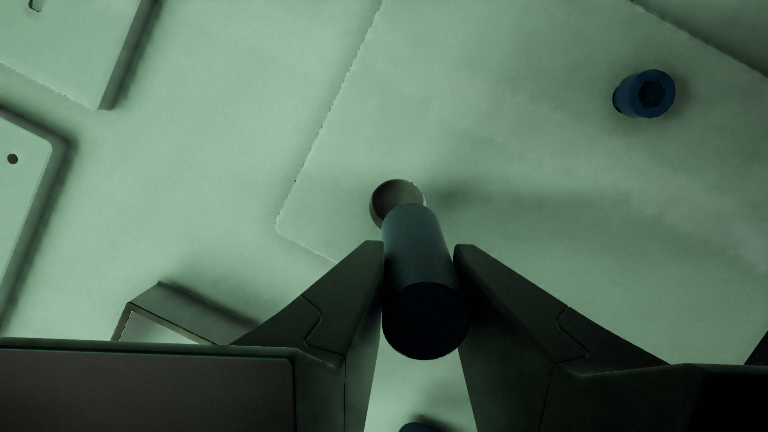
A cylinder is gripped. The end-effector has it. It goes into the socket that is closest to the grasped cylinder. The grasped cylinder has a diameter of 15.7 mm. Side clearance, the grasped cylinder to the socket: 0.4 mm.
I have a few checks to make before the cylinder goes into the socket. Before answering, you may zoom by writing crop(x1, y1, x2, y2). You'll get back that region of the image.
crop(260, 190, 490, 420)
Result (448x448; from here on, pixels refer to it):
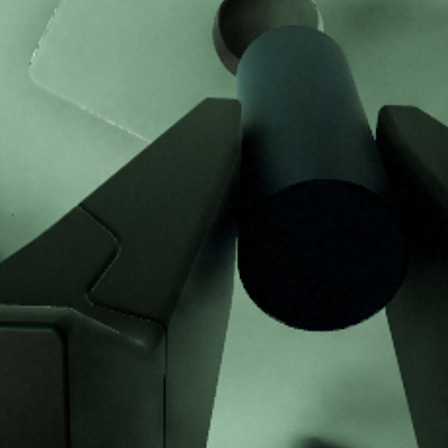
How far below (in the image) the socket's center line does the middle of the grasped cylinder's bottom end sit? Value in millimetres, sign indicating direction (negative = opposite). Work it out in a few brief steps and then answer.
Leading end at [293, 78], socket at [268, 33]
Gap along the axis ≈ 17.1 mm
Pushed straight in, it lands at [291, 55]
Its miss has a component of 22.6 px down in the image
Scale that way ≈ 6.38 px/mm
Offset = 22.6 / 6.38 = 3.5 mm
Answer: +3.5
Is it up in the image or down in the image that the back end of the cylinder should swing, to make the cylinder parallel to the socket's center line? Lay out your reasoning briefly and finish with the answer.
Leading end at [293, 78]
30 mm back along its center line: [308, 171]
If it were straight, that would be at [299, 136]
The difference has a component of 35.7 px down in the image
At about 8.9 px/mm, that's 35.7 / 8.9 = 4.0 mm
Its back end leans asin(4.0 / 30) = 8° that way, so its leading end points up in the image
Answer: Up
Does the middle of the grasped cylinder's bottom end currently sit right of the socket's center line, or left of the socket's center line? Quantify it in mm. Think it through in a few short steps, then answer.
Leading end at [293, 78], socket at [268, 33]
Gap along the axis ≈ 17.1 mm
Pushed straight in, it lands at [291, 55]
Its miss has a component of 23.0 px right
Scale that way ≈ 6.48 px/mm
Offset = 23.0 / 6.48 = 3.5 mm
Answer: 3.5 mm right
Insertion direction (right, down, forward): [0.03, -0.18, 0.98]
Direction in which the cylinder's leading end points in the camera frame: [-0.01, -0.31, 0.95]
